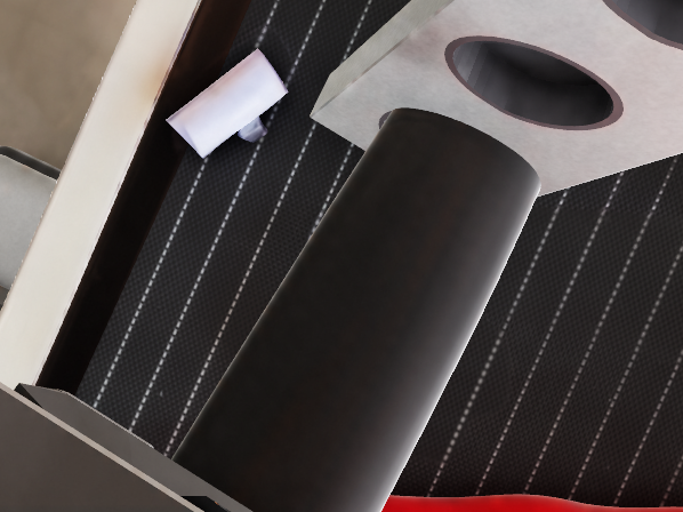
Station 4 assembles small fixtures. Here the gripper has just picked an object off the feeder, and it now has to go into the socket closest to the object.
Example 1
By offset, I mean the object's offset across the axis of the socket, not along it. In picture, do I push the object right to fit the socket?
Yes
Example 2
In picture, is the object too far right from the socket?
No
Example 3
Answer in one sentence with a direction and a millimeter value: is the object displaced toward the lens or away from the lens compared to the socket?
It is displaced 1 mm away from the lens.
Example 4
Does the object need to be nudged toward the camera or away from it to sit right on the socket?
Toward it
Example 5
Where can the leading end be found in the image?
x=464, y=150
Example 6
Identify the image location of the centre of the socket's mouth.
x=529, y=84
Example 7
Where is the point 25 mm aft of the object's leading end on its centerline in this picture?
x=422, y=225
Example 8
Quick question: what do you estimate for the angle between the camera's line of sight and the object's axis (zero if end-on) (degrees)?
61.0°
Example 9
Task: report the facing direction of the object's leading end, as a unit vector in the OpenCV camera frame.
[0.52, -0.79, 0.33]
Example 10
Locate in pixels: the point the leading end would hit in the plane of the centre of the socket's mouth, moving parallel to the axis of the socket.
x=492, y=76
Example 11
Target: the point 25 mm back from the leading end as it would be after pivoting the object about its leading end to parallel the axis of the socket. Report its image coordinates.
x=433, y=230
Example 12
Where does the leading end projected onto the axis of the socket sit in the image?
x=502, y=160
